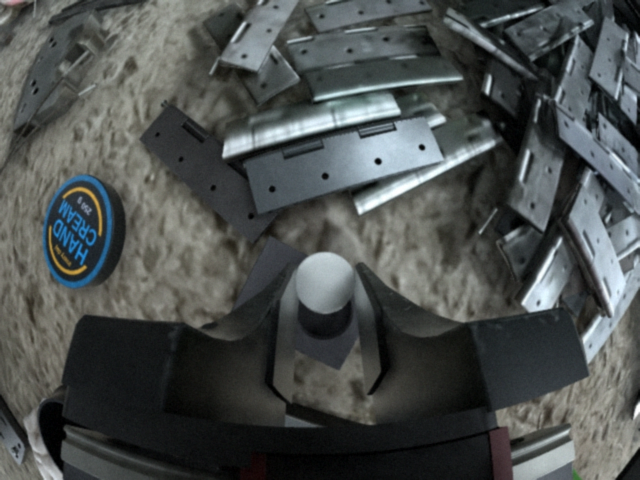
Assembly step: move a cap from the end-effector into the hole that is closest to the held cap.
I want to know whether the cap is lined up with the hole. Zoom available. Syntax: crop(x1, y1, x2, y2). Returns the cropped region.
crop(200, 150, 410, 360)
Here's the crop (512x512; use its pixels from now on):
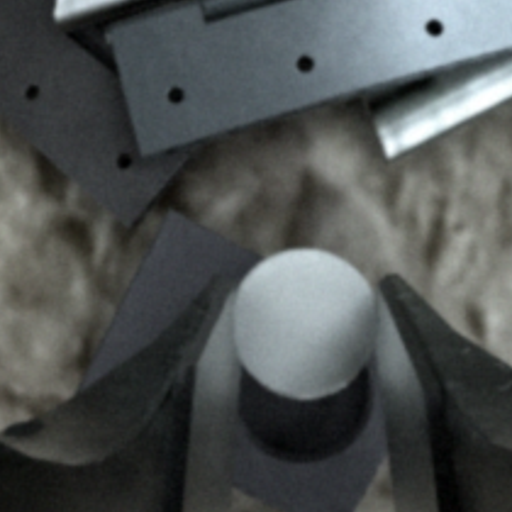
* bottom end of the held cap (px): [304, 331]
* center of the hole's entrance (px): [302, 393]
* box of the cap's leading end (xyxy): [237, 265, 372, 398]
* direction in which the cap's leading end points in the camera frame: [0.03, 0.30, 0.95]
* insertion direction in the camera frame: [-0.01, 0.10, 1.00]
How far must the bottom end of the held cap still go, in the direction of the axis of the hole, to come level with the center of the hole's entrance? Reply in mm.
Hard to tell from nearly end-on: roughly 0 to 11 mm. A look from the side would settle it.
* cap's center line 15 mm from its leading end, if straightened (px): [307, 335]
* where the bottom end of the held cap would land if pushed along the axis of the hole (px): [304, 329]
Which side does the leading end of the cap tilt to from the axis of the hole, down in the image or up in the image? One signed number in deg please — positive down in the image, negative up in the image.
12
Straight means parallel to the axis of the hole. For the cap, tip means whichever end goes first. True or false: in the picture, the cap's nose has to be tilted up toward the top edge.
True
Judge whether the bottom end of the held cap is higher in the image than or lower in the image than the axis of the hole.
higher
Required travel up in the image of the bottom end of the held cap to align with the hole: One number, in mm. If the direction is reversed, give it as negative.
-15
